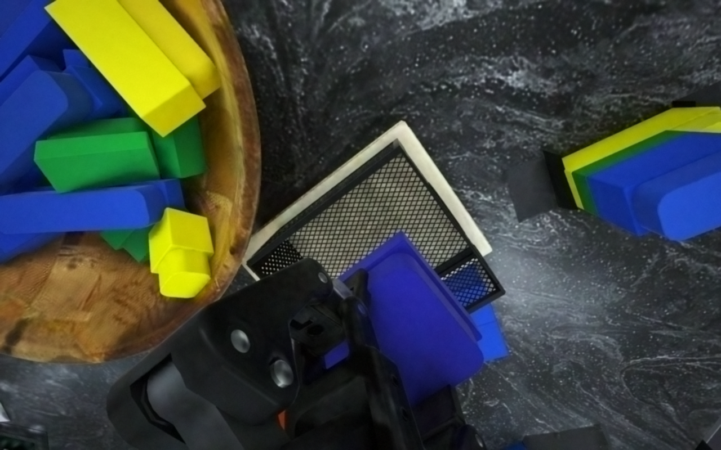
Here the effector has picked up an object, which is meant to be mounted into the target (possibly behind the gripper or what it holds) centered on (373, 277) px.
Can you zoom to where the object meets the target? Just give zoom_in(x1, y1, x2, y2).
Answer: zoom_in(180, 10, 620, 450)
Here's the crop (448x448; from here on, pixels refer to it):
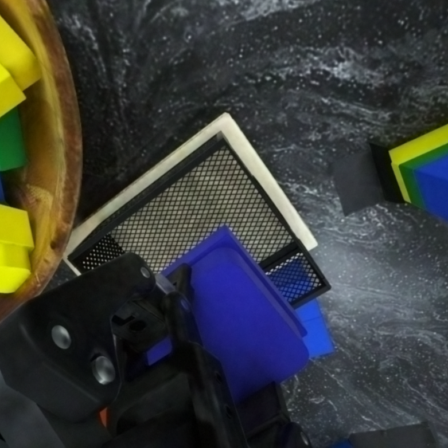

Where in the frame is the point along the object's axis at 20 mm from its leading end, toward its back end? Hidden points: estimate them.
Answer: (215, 324)

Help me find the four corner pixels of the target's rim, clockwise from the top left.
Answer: (71, 260), (224, 144), (327, 285), (174, 373)

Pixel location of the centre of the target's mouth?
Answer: (196, 272)

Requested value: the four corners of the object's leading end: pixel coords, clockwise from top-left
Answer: (130, 294), (225, 223), (298, 315), (203, 377)

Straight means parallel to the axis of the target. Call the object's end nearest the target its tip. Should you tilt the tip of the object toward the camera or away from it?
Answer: toward

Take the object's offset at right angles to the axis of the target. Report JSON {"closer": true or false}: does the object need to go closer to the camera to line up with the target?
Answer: {"closer": true}

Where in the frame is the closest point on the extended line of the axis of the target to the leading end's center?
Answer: (195, 281)

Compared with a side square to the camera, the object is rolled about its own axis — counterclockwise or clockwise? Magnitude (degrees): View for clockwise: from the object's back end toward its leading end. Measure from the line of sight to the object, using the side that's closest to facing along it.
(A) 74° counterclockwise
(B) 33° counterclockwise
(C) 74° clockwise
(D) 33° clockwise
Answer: B

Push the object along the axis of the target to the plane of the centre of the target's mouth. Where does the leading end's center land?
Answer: (213, 295)

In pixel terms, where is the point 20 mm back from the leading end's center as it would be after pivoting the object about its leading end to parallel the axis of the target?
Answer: (214, 327)

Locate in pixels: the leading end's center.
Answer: (213, 304)

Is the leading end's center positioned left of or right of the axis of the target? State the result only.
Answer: right

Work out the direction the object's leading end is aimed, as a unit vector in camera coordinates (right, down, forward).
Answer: [0.05, -0.23, 0.97]
